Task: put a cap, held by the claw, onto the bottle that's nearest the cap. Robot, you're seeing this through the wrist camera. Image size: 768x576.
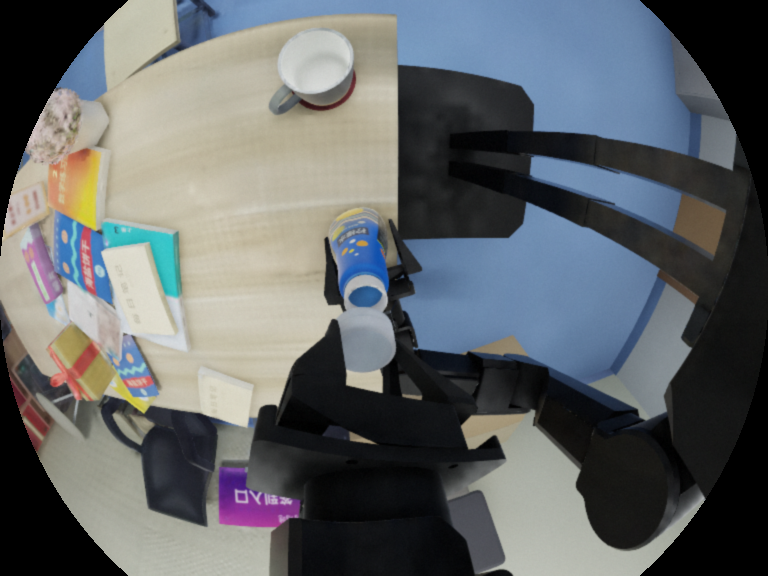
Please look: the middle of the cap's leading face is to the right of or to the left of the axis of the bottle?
left
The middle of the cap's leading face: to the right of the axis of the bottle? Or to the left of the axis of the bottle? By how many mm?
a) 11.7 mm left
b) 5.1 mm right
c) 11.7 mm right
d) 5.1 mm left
d
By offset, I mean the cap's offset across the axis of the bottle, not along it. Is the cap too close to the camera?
Yes.
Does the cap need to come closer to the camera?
No.
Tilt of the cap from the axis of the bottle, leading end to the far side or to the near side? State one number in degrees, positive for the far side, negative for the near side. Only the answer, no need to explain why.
-1
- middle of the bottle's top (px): (366, 302)
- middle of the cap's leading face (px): (362, 331)
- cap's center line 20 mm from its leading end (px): (363, 352)
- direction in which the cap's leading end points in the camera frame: [-0.11, -0.50, 0.86]
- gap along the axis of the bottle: 39.4 mm
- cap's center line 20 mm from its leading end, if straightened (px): (364, 351)
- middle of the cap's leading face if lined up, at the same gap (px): (370, 333)
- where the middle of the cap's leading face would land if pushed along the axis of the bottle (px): (359, 300)
